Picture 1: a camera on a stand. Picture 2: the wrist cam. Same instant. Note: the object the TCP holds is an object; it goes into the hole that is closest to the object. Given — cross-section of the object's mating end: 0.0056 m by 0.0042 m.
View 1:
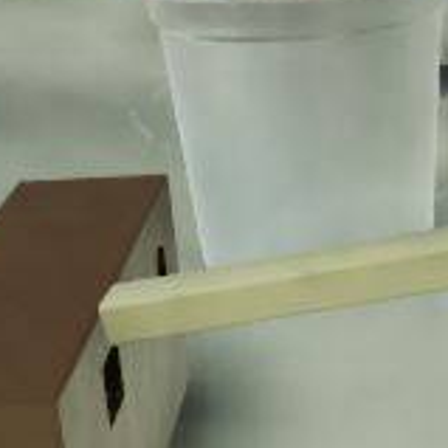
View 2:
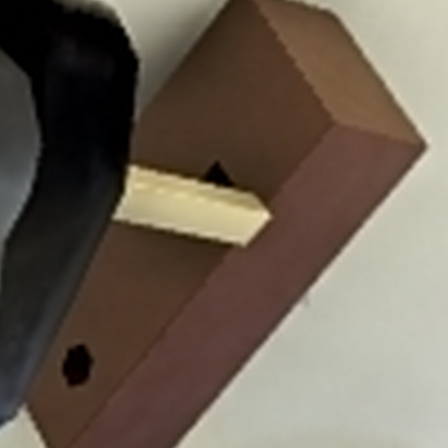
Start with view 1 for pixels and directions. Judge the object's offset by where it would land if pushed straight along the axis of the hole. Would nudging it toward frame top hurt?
Yes

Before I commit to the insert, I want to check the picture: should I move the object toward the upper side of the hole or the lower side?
Move it toward the lower side in the picture.

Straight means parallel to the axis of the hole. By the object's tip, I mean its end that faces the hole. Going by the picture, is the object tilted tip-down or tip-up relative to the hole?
tip-down

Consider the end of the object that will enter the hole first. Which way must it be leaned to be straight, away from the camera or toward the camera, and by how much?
Toward the camera, 10°

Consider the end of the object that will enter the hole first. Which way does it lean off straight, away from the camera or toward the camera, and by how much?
Away from the camera, 10°

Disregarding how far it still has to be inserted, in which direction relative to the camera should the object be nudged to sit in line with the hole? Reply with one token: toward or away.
away

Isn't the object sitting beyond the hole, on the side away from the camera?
No

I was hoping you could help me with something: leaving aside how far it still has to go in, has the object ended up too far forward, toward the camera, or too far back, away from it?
forward
